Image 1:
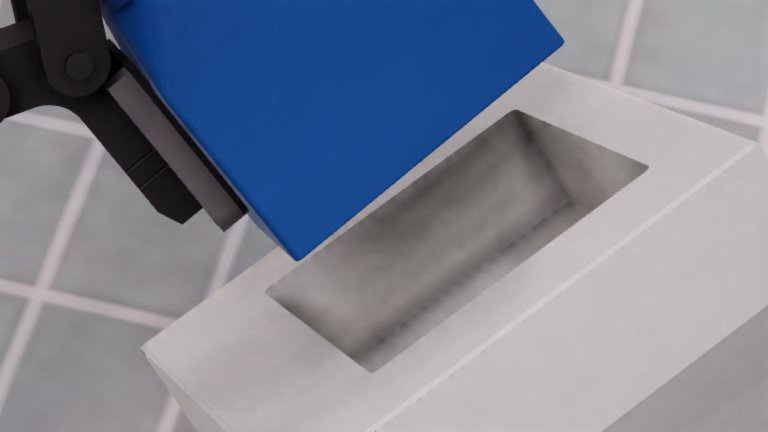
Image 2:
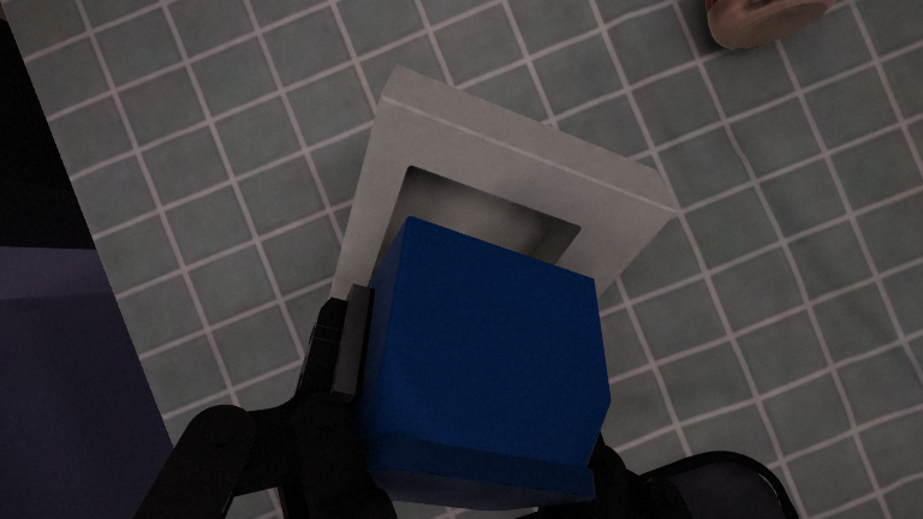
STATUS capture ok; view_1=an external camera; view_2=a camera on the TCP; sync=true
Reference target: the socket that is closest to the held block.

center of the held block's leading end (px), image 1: (403, 139)
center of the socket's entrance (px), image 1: (447, 232)
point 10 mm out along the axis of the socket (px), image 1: (422, 191)
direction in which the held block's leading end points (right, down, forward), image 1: [0.62, 0.77, 0.18]
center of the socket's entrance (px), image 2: (465, 261)
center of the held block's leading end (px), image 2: (463, 295)
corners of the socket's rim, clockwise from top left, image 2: (408, 164), (583, 227), (505, 330), (366, 289)
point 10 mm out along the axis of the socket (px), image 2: (463, 279)
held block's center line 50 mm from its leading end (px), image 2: (452, 453)
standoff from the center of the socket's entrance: 22.5 mm
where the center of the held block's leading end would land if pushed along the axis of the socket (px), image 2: (466, 252)
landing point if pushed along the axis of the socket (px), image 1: (461, 233)
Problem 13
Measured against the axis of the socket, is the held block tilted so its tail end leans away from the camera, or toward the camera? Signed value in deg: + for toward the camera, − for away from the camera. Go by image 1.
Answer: -11
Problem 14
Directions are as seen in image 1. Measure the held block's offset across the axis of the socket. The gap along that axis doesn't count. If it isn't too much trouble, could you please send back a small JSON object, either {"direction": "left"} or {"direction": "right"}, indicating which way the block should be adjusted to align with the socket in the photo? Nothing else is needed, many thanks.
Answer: {"direction": "left"}
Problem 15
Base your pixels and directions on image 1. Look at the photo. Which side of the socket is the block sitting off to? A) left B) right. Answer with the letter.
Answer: B
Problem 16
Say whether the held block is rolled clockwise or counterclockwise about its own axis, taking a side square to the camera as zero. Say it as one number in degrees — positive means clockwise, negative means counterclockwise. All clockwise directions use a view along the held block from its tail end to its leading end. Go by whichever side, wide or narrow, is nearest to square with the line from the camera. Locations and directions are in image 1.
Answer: -5
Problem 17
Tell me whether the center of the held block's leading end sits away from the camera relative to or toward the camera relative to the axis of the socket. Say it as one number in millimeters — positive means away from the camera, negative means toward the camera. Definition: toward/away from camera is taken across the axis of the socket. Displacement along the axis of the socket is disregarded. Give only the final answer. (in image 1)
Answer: -4.1
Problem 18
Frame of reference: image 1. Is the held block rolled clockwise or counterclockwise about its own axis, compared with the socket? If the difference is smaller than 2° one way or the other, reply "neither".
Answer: clockwise
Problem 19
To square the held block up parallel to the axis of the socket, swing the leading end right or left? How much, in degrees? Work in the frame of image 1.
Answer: left, 7°
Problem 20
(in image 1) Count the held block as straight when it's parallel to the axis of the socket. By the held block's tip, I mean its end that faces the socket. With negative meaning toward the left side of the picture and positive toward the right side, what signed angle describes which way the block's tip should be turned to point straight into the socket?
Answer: -7°
